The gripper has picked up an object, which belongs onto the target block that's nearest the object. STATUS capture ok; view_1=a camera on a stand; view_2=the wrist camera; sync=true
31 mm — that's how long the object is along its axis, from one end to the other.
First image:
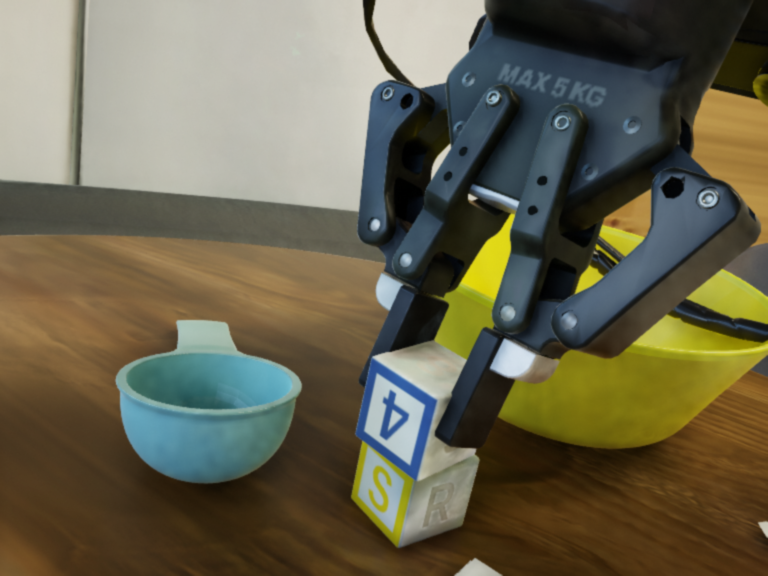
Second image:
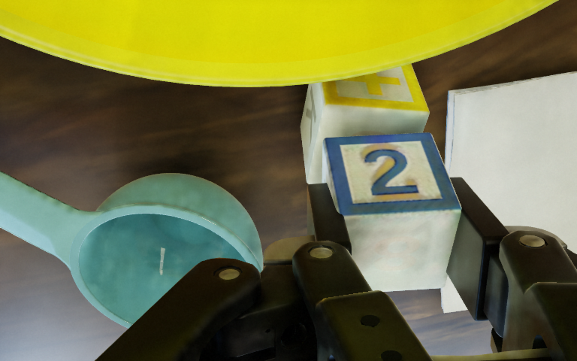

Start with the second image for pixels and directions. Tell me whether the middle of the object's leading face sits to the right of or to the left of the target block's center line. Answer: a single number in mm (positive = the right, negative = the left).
0.5
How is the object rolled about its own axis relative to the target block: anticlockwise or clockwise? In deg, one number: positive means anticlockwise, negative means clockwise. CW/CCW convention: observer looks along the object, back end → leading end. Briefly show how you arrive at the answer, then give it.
Across its leading end, its midline runs from (321, 177) to (425, 171)
Matched to the target block, that would run from (322, 171) to (423, 177)
So it's rolled about 9° anticlockwise
So: 9
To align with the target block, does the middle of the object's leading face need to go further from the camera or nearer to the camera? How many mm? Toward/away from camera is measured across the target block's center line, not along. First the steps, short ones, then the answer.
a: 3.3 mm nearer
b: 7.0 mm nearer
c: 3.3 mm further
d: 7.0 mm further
The second image: leading end at (373, 174), target block at (366, 150)
The first image: leading end at (414, 445), target block at (422, 443)
Let g be the gap along the axis, d the offset away from the second image's camera, and s the offset to the right in the second image
s ≈ 0.5 mm
In the second image it looks 7.1 mm out along the axis: 0.66 g + 0.75 d = 7.1
In the first image it looks -1.2 mm out along the axis: 0.85 g - 0.49 d - 0.2 s = -1.2
Solving: g = 2.8 mm, d = 7.0 mm
So: b
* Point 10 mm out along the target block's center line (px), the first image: (427, 419)
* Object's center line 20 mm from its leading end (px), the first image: (427, 394)
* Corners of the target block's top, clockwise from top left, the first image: (363, 429), (428, 413), (481, 458), (414, 478)
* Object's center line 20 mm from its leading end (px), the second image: (386, 225)
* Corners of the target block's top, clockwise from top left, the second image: (323, 103), (431, 111), (403, 191), (305, 186)
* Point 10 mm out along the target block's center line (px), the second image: (371, 174)
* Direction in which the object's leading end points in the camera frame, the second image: [-0.07, -0.67, 0.74]
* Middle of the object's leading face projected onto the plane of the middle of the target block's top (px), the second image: (371, 168)
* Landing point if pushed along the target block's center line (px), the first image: (413, 452)
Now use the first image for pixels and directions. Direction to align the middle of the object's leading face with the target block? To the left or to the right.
Right
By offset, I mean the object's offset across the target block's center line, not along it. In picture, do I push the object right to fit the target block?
Yes
